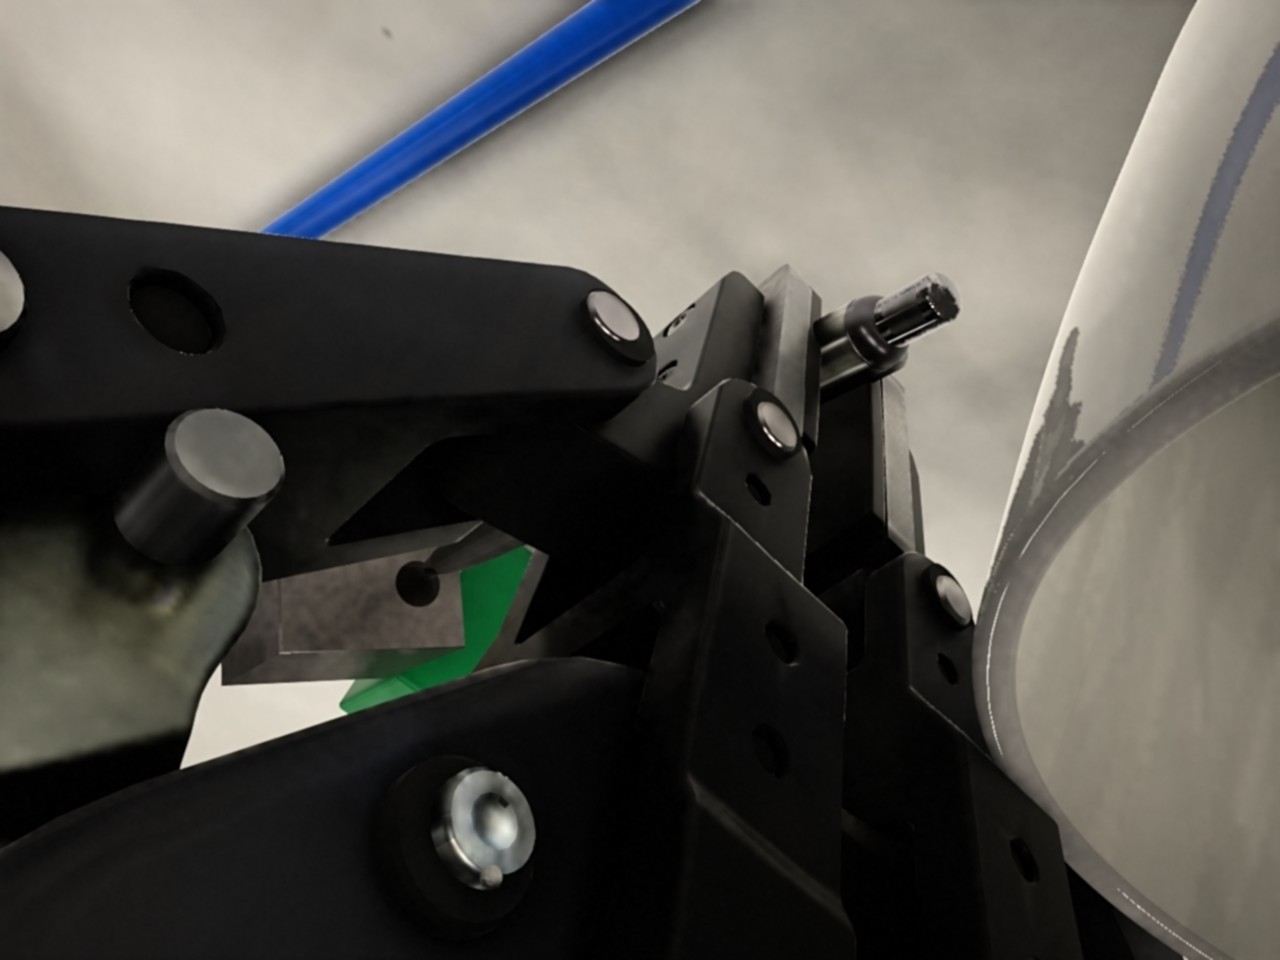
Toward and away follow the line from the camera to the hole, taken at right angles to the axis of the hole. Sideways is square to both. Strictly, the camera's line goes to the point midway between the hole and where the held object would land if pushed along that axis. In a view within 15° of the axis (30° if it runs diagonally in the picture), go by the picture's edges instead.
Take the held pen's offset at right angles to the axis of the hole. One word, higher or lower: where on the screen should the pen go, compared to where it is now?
lower
